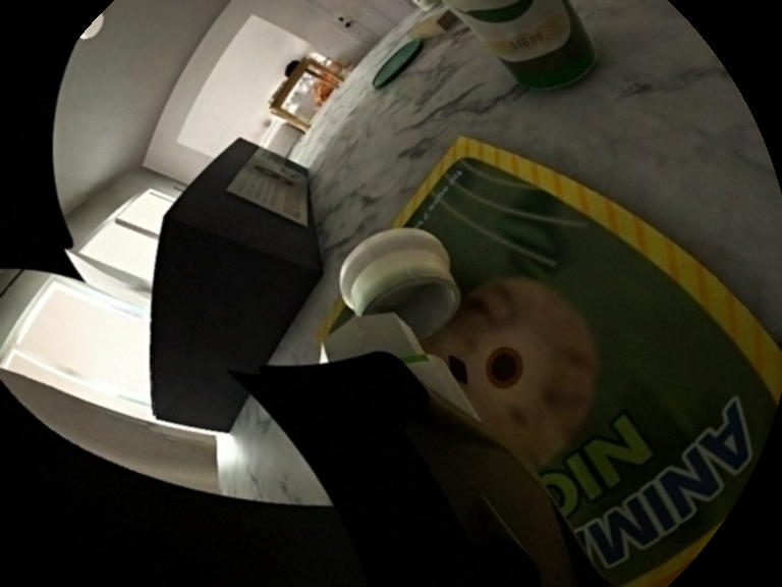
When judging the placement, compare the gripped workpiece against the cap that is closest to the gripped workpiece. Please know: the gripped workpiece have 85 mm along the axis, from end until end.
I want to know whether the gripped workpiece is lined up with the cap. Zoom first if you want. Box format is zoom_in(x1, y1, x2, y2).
zoom_in(190, 110, 570, 490)
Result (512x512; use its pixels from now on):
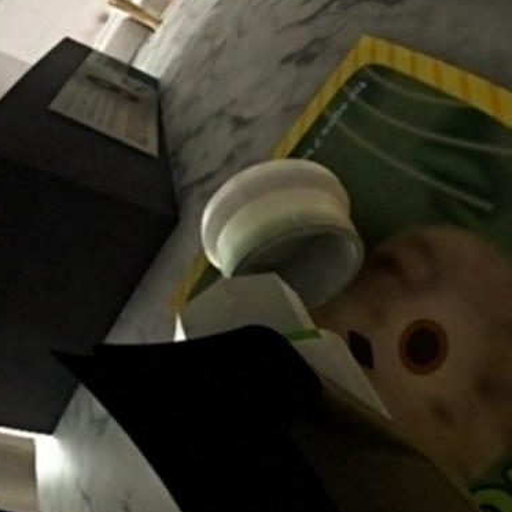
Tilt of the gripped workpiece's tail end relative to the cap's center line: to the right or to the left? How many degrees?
6.8 degrees right
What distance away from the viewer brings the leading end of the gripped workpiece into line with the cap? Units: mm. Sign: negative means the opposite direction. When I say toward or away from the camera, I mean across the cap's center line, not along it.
+3.9
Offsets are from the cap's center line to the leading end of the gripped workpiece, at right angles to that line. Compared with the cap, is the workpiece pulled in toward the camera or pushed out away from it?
Pulled in
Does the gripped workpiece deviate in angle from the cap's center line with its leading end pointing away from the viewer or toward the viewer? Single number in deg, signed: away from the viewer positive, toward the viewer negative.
+2.8
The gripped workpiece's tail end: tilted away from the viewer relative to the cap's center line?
no
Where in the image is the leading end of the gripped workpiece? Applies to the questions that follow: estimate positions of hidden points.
(236, 318)
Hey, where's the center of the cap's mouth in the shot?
(298, 277)
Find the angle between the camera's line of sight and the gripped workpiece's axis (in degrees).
55.9
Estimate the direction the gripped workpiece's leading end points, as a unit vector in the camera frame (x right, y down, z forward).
[-0.38, -0.65, 0.66]
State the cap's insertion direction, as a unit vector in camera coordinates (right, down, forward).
[-0.27, -0.72, 0.64]
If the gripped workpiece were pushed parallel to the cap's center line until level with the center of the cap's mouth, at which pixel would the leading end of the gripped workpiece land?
(228, 289)
